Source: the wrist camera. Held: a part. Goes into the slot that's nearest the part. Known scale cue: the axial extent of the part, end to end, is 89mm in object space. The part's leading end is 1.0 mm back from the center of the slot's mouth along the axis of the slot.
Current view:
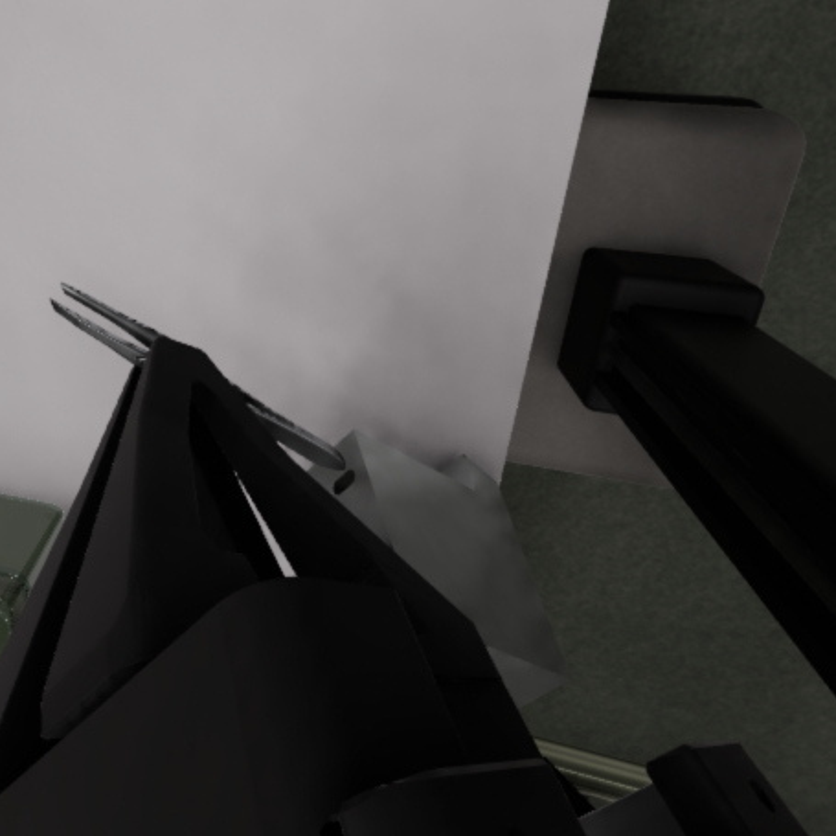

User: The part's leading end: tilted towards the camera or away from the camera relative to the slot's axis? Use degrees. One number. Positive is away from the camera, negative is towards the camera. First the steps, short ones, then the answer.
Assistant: Leading end at [344, 467]
50 mm back along its center line: [187, 373]
If it were straight, that would be at [188, 391]
The difference has a component of 9.3 px away from the camera
At about 1.66 px/mm, that's 9.3 / 1.66 = 5.6 mm
Its back end leans asin(5.6 / 50) = 6° that way, so its leading end points towards the camera
Answer: -6

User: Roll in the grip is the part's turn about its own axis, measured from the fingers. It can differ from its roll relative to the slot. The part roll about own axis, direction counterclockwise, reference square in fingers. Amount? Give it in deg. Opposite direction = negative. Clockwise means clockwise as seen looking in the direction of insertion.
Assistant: -12

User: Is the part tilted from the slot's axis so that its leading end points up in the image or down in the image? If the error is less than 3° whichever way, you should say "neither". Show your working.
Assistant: Leading end at [344, 467]
50 mm back along its center line: [187, 373]
If it were straight, that would be at [188, 391]
The difference has a component of 16.5 px up in the image
At about 4.31 px/mm, that's 16.5 / 4.31 = 3.8 mm
Its back end leans asin(3.8 / 50) = 4° that way, so its leading end points down in the image
Answer: down

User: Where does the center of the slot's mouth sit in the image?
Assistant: [343, 482]

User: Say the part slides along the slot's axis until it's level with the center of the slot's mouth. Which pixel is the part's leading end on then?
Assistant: [346, 468]

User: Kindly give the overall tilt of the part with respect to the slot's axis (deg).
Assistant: 8°
